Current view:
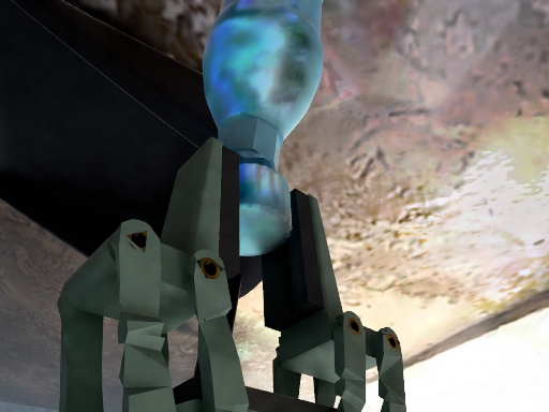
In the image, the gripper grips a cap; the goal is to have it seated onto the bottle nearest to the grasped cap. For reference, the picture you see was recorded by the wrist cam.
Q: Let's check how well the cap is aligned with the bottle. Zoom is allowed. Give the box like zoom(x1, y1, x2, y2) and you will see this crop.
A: zoom(150, 100, 310, 260)
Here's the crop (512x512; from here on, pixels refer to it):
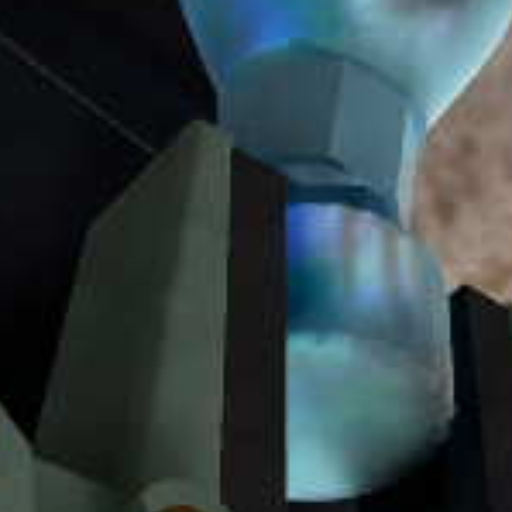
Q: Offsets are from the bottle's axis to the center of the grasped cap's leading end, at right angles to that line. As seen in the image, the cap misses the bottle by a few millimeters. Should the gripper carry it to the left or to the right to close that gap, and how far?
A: To the left, 2.7 mm
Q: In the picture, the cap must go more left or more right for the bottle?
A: More left
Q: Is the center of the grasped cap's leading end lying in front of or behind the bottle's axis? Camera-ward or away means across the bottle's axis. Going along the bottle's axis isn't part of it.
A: In front
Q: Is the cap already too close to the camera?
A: Yes
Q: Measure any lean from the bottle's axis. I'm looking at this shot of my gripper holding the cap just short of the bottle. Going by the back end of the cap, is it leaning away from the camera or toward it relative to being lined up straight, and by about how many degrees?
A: Toward the camera, 7°
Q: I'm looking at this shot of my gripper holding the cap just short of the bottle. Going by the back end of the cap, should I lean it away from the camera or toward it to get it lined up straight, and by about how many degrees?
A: Away from the camera, 7°
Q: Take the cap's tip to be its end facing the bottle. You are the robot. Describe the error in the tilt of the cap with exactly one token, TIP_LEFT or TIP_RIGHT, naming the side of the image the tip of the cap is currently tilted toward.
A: TIP_LEFT
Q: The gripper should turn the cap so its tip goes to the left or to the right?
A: So the tip goes to the right.
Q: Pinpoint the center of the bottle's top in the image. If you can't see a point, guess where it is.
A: (304, 222)
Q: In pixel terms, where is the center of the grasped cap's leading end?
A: (313, 295)
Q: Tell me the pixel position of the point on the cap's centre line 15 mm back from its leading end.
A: (314, 394)
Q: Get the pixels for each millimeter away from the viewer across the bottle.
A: 5.0
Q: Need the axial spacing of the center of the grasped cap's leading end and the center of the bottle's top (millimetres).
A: 13.0 mm
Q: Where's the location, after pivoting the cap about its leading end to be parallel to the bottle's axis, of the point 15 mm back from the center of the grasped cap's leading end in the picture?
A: (296, 401)
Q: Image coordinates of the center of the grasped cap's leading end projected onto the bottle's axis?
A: (289, 304)
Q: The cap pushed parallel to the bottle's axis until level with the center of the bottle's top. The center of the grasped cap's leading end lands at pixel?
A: (327, 212)
